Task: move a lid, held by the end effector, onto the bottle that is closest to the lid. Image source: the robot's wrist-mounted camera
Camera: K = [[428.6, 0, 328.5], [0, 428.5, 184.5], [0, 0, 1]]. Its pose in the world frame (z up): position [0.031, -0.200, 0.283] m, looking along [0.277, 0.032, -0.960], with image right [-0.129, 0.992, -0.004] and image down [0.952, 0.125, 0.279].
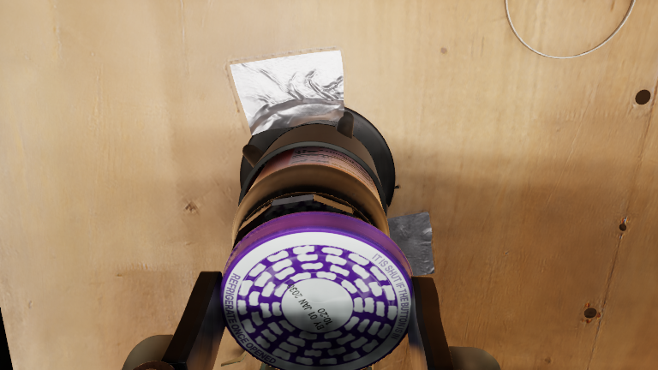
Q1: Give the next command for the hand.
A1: Tilt the lid's back end 11° closer to the camera, pivoting on its leading end. Move the lid 5.2 mm left. Then slide it straight on.

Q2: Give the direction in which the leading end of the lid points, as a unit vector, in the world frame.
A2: [-0.19, -0.01, -0.98]

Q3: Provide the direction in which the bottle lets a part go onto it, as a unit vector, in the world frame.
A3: [0.00, 0.00, -1.00]

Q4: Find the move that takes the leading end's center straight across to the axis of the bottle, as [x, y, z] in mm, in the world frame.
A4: [0.6, -5.2, 0.0]

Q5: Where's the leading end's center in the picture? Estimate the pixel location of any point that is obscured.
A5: (318, 292)

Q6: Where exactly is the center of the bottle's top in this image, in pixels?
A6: (305, 274)

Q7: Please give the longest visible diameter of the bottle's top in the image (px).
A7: 158

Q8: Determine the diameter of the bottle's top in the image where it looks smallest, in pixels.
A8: 141

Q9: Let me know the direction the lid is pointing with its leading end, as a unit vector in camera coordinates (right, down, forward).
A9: [0.02, -0.45, 0.89]

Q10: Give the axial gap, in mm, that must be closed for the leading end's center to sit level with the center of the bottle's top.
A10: 12.8 mm

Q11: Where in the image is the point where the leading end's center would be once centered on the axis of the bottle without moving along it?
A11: (303, 292)

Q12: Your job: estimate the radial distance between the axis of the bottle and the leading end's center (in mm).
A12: 5.2
